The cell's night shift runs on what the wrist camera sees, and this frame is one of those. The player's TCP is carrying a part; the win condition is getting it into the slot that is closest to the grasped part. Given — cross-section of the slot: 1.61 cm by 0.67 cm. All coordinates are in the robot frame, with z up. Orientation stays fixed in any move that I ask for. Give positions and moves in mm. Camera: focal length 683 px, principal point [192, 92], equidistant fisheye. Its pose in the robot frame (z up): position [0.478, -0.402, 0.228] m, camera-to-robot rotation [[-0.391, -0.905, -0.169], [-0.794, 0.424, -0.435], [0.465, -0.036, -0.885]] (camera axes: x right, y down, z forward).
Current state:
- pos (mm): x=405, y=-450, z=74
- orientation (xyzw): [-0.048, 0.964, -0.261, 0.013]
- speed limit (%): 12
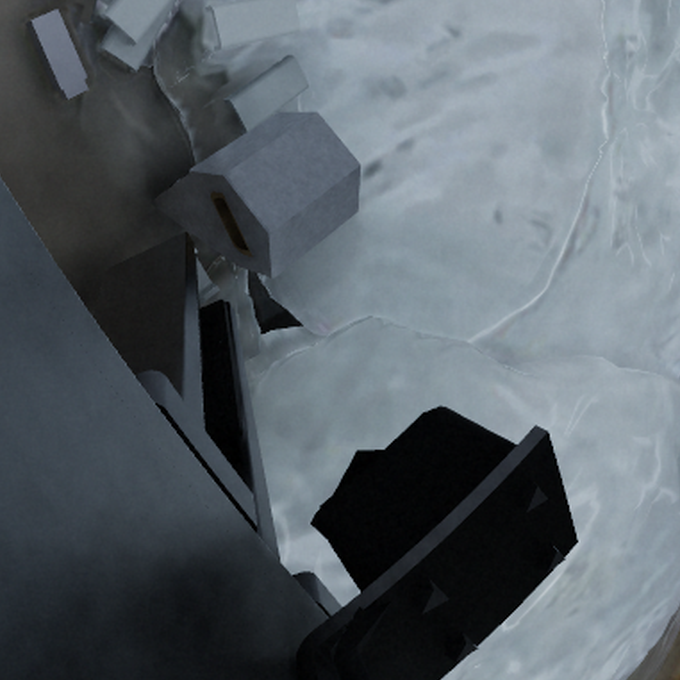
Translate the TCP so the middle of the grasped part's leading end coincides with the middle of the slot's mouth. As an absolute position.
x=412, y=-461, z=76
